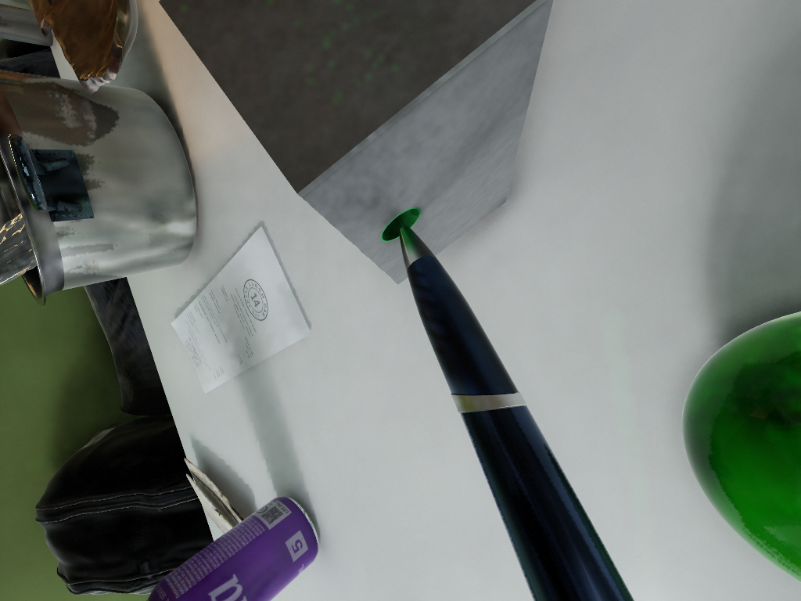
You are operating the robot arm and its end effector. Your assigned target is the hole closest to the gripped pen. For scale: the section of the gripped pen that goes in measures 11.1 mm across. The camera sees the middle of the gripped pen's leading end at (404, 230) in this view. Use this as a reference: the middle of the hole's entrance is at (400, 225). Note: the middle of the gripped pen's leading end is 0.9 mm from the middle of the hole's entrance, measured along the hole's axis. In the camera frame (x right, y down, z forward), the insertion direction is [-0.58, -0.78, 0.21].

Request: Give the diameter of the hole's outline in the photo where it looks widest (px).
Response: 46 px
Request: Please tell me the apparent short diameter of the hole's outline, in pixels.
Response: 17 px
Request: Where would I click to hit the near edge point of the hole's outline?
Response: (395, 218)
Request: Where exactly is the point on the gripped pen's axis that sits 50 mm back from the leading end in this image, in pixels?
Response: (487, 400)
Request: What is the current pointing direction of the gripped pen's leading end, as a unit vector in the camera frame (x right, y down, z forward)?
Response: [-0.31, -0.76, 0.58]
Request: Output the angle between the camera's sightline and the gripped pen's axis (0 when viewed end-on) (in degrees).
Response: 45°
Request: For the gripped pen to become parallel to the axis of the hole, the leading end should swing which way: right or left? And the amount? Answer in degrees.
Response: left, 9°
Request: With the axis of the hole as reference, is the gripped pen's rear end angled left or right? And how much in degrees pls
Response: left, 9°
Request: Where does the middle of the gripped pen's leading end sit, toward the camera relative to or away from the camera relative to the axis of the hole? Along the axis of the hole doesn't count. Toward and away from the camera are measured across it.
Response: away
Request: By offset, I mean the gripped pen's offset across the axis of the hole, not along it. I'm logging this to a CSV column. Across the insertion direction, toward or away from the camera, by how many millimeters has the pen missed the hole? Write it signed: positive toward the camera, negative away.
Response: -2.3
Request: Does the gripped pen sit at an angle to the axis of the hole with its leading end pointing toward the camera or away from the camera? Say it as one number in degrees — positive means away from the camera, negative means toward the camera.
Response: 25
